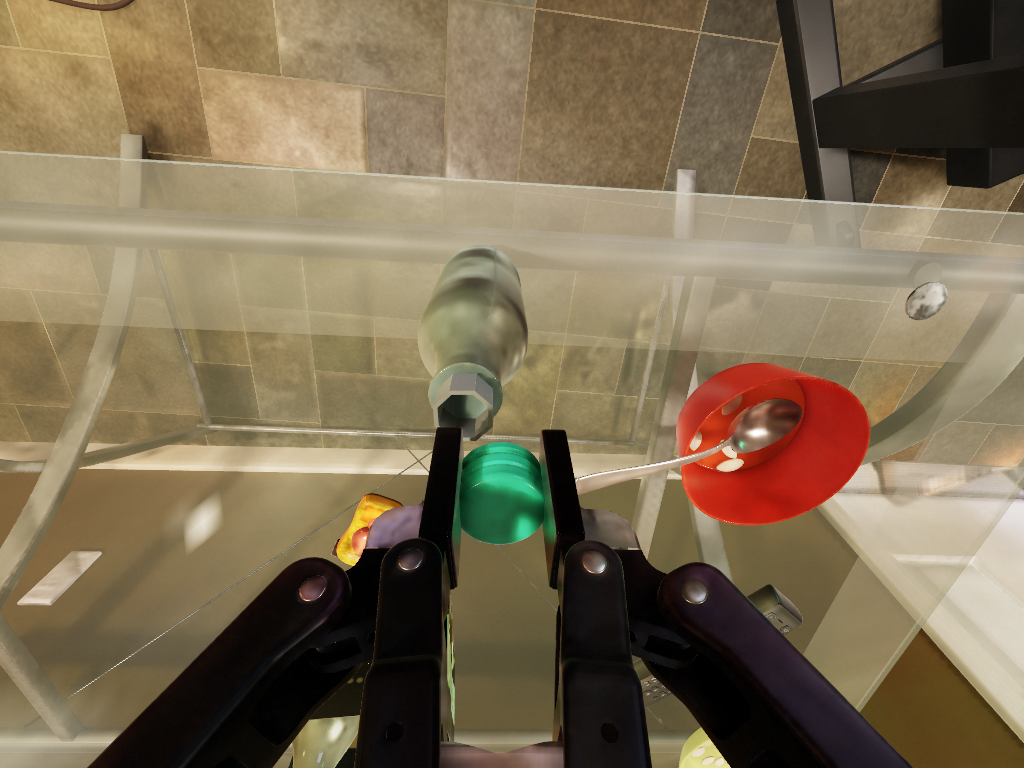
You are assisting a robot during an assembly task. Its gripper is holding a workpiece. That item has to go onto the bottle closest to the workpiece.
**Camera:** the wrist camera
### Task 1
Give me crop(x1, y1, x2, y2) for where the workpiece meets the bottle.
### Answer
crop(390, 300, 630, 540)
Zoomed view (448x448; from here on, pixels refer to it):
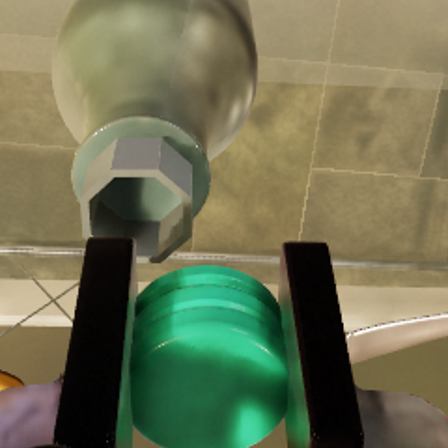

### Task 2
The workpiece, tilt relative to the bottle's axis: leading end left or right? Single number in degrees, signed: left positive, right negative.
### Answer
+1

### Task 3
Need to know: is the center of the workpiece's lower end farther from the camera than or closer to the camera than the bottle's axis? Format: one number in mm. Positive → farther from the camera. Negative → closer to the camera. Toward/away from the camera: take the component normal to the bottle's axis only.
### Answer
+9.6

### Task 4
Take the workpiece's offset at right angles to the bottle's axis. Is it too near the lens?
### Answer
No

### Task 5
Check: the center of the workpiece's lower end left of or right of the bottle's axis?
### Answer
right

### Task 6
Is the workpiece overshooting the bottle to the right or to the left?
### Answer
right
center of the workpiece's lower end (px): (204, 328)
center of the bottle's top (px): (136, 218)
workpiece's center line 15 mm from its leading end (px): (207, 396)
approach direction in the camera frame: [-0.03, -0.46, 0.89]
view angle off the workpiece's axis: 39°
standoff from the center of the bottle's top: 16.8 mm
